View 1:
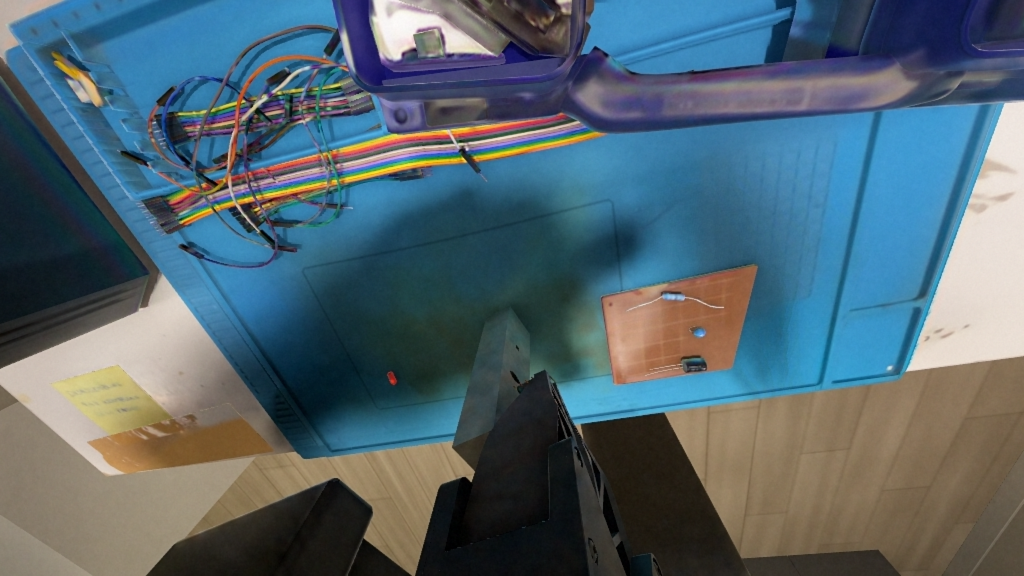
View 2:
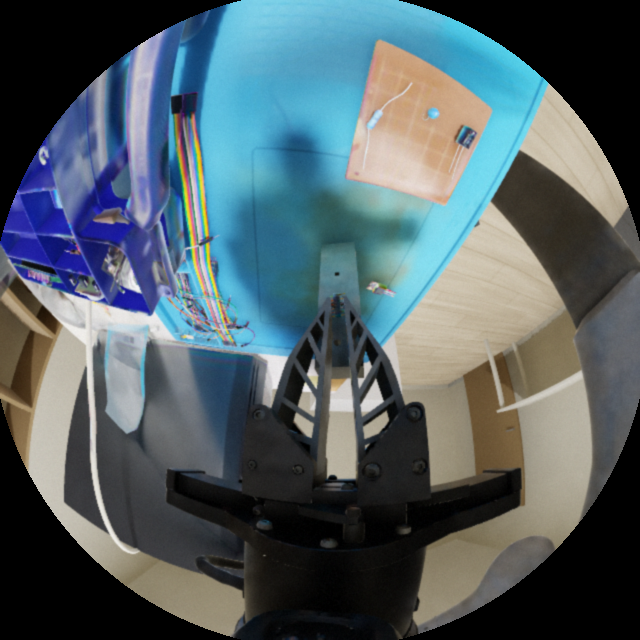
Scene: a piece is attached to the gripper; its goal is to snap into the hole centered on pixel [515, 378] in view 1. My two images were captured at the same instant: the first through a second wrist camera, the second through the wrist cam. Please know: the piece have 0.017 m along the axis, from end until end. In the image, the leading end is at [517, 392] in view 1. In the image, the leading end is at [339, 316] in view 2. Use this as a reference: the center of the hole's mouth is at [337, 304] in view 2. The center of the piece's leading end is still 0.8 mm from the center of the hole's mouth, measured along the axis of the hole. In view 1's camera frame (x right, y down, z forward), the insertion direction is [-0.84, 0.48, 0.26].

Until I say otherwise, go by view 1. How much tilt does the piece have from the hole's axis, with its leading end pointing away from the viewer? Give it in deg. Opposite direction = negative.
-8
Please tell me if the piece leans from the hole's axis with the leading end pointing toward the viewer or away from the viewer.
toward
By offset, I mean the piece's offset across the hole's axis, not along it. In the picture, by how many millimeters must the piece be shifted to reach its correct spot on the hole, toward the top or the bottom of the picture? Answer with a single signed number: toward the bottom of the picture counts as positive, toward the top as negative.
-6 mm
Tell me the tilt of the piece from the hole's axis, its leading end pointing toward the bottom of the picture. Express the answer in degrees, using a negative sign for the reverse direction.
2
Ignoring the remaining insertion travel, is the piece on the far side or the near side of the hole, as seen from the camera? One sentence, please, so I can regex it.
It is on the near side.
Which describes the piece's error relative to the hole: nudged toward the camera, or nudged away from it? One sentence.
It's nudged toward the camera.
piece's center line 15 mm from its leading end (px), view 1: [546, 377]
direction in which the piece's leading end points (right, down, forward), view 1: [-0.87, 0.48, 0.11]
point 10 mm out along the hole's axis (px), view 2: [335, 293]
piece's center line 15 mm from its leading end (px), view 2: [337, 297]
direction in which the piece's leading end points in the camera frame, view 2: [0.11, 0.65, 0.75]
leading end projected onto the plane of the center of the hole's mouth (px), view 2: [339, 317]
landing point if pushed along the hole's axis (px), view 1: [516, 393]
